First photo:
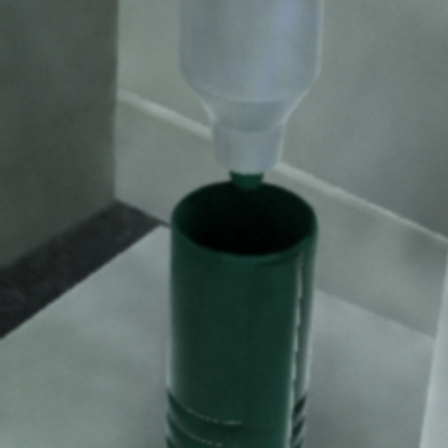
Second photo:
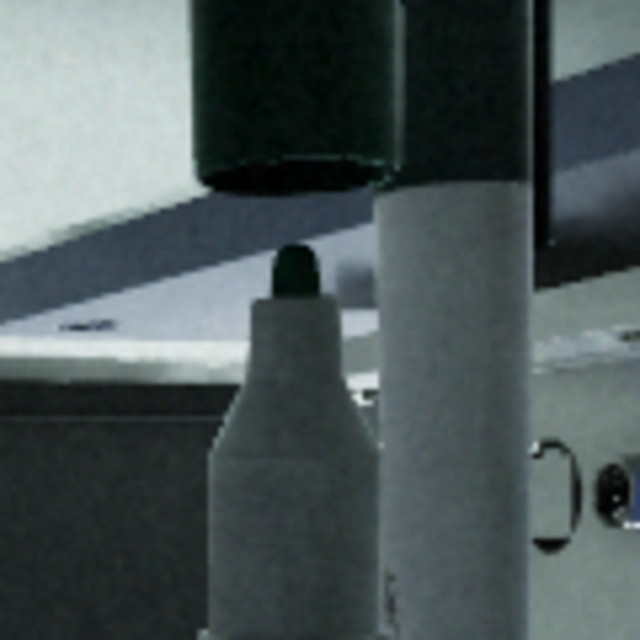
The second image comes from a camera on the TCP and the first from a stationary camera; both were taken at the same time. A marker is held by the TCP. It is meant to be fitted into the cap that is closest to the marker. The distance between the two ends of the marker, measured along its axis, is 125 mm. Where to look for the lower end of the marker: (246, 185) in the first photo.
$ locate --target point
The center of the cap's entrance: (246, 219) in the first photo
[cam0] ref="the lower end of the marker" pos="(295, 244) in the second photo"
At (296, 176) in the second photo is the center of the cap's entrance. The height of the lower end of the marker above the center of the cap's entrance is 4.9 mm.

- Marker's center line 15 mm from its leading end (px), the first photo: (250, 72)
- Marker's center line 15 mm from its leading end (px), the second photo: (296, 442)
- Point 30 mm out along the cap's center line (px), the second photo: (310, 570)
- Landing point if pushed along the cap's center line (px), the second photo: (292, 177)
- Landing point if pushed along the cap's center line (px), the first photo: (243, 221)
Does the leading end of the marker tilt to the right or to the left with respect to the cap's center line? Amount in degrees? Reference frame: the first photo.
2° right
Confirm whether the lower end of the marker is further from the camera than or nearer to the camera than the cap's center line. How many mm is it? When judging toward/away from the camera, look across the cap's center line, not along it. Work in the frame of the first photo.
0.5 mm nearer
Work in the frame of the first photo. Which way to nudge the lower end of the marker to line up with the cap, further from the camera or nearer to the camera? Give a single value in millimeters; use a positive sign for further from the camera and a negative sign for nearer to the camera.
0.5
